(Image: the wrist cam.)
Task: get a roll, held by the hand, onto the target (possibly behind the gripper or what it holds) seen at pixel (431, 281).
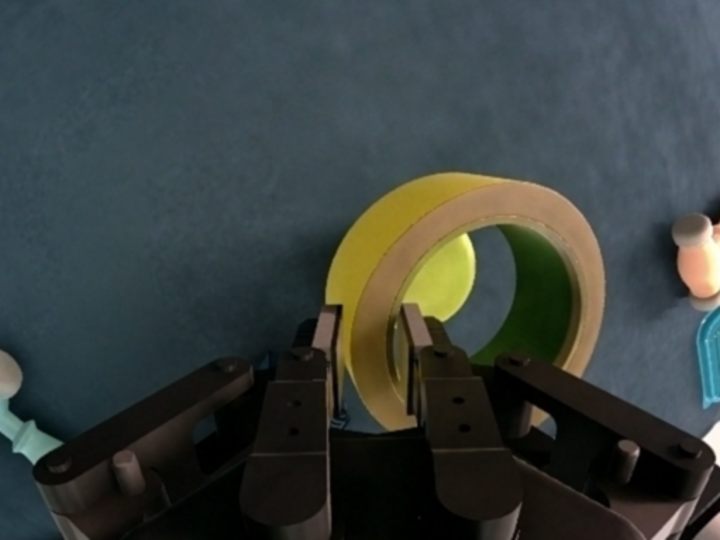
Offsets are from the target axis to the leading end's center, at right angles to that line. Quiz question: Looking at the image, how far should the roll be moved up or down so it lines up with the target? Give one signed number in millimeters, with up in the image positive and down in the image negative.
+3.3 mm

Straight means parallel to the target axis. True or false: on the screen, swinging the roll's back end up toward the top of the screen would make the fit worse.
False

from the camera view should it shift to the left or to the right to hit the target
to the left

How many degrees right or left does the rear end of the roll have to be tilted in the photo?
3° left.

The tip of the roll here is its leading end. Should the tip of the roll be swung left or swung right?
It should be swung right.
